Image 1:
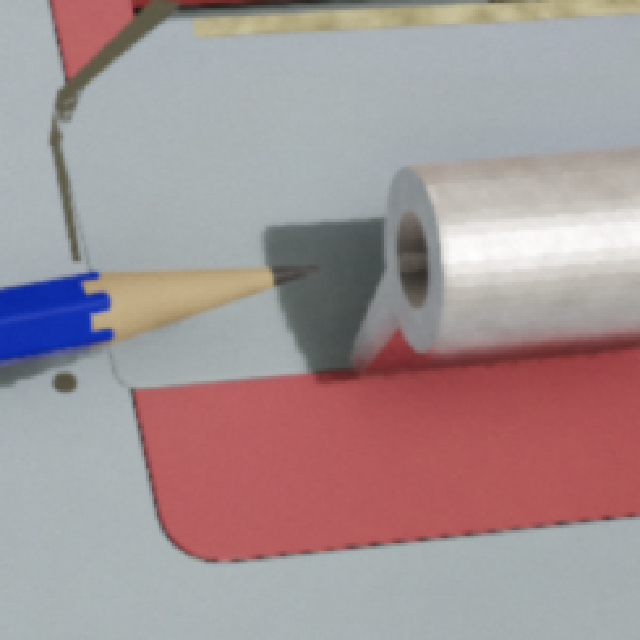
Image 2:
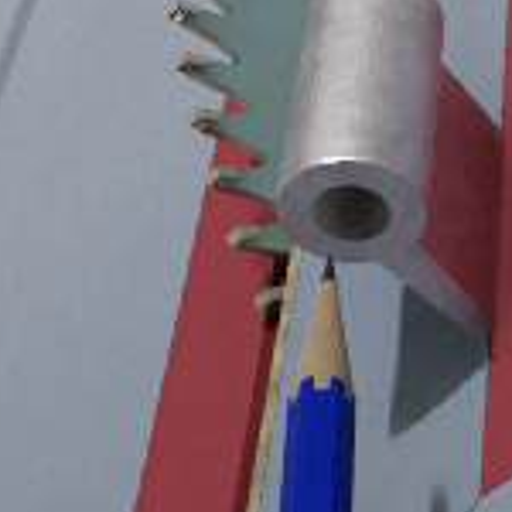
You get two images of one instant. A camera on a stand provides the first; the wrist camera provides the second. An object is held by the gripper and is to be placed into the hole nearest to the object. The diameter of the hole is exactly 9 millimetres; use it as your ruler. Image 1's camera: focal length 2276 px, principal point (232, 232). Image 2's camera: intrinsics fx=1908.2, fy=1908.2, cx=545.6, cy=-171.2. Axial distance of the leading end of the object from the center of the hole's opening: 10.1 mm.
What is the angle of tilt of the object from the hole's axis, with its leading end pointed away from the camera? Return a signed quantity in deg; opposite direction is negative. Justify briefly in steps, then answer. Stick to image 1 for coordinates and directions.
If it were straight, the object would be seen about 74° from end-on
It's seen about 71° from end-on
Its tail end leans 74 - 71 = 3° closer to the camera, so its leading end points farther from the camera
=> 3
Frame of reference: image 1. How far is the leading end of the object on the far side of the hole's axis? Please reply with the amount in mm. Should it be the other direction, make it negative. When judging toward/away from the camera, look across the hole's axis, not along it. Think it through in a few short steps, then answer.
Image 1: leading end at (318, 268), hole at (412, 260)
Image 2: leading end at (330, 255), hole at (351, 213)
Let g be the gap along the axis, d the offset away from image 1's camera, and s the offset downward in image 1
s ≈ 0.0 mm
In image 1 it looks 8.2 mm out along the axis: 0.95 g + 0.31 d = 8.2
In image 2 it looks 4.6 mm out along the axis: 0.74 g + 0.63 d - 0.25 s = 4.6
Solving: g = 10.1 mm, d = -4.6 mm
=> -4.6
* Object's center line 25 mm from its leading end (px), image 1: (41, 320)
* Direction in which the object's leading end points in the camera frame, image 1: [0.94, -0.17, 0.30]
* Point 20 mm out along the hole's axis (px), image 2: (332, 357)
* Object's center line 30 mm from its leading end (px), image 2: (317, 482)
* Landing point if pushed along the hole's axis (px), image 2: (339, 185)
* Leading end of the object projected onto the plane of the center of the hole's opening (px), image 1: (428, 258)
